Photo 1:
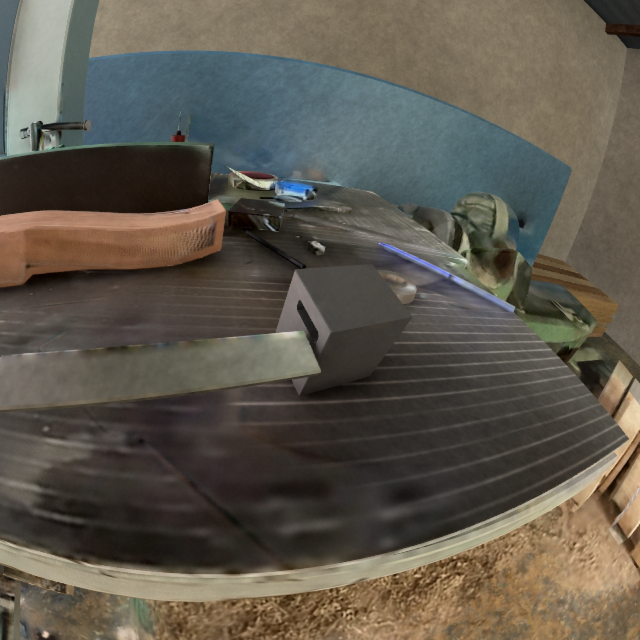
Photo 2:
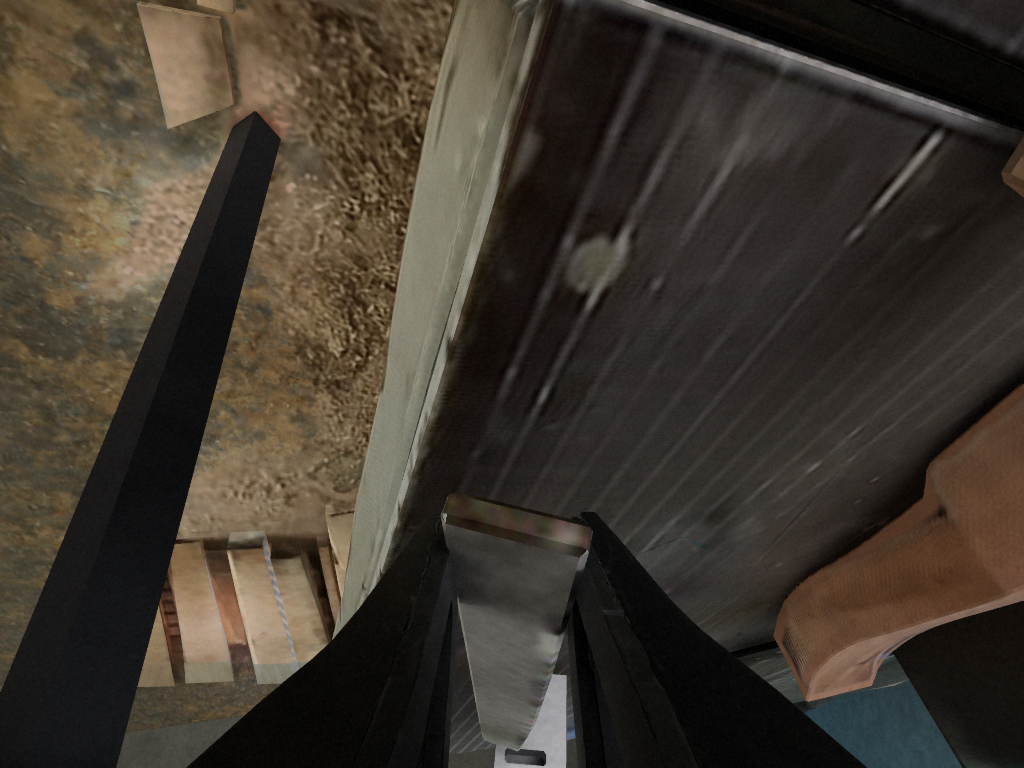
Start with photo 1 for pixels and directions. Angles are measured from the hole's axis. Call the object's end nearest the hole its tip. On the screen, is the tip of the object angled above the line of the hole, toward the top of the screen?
No
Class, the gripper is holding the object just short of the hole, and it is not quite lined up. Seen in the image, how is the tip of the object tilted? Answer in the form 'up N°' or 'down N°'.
down 3°
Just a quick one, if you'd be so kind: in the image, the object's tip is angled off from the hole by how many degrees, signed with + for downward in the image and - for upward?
+3°
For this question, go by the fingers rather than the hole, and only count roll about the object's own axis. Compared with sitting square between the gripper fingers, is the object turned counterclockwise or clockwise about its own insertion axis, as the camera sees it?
Clockwise
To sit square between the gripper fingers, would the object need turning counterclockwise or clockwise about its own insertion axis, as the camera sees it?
Counterclockwise
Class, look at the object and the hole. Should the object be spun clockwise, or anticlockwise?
anticlockwise
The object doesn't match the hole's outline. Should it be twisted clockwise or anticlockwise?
anticlockwise
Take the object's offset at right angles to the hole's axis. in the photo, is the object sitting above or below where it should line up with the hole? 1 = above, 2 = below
2
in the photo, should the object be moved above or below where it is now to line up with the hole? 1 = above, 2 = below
1
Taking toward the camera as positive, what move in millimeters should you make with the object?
-2.3 mm
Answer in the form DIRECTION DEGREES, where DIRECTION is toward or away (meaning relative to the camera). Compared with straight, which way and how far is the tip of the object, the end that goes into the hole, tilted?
away 2
